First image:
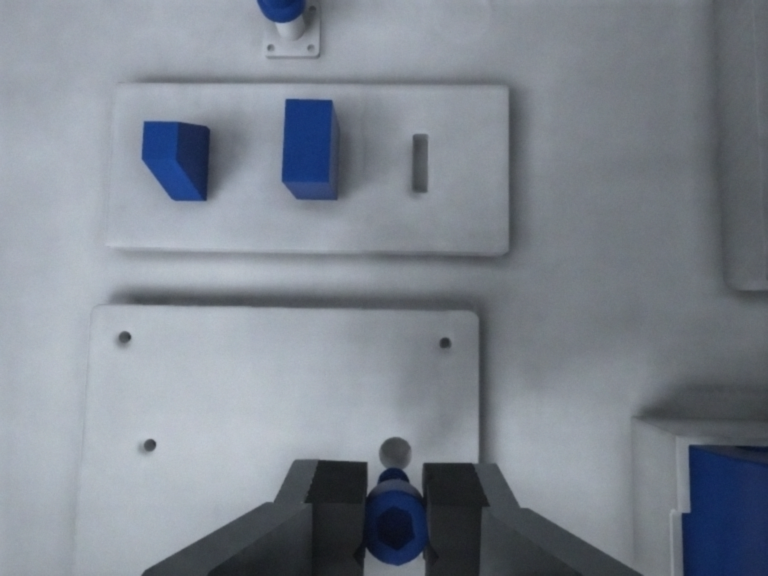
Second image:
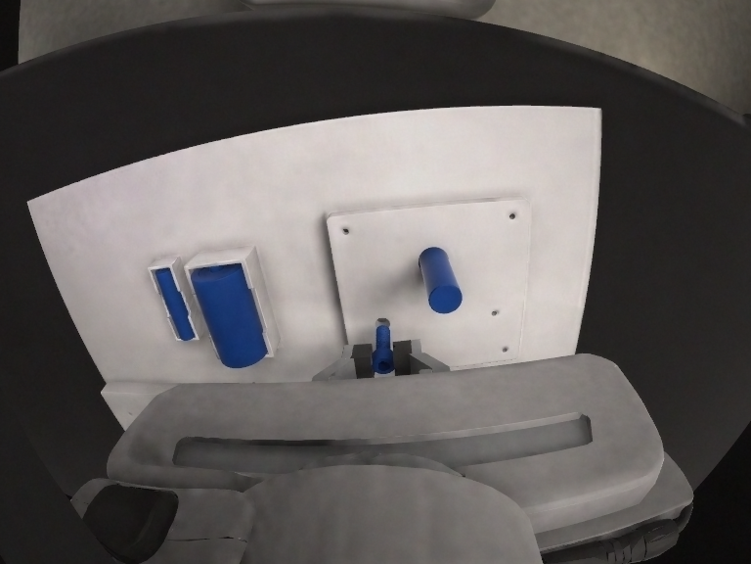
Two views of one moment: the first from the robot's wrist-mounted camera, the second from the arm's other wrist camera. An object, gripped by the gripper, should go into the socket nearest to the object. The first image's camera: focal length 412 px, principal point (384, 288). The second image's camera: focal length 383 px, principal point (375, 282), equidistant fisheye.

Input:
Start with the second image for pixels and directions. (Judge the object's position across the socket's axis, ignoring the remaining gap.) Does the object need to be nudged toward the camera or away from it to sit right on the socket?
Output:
Away from it
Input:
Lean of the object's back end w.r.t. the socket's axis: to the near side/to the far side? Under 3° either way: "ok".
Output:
Far side
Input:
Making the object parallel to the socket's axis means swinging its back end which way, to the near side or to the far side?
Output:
Near side
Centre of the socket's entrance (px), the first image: (395, 454)
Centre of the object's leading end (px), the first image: (393, 484)
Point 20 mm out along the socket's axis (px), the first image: (396, 483)
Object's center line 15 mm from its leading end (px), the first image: (394, 504)
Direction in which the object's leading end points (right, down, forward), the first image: [0.01, 0.19, 0.98]
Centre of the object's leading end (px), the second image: (383, 330)
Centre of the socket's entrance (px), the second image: (382, 324)
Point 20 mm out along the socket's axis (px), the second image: (382, 344)
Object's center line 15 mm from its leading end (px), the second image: (383, 349)
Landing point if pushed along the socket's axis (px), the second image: (382, 319)
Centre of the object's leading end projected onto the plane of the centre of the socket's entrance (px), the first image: (393, 467)
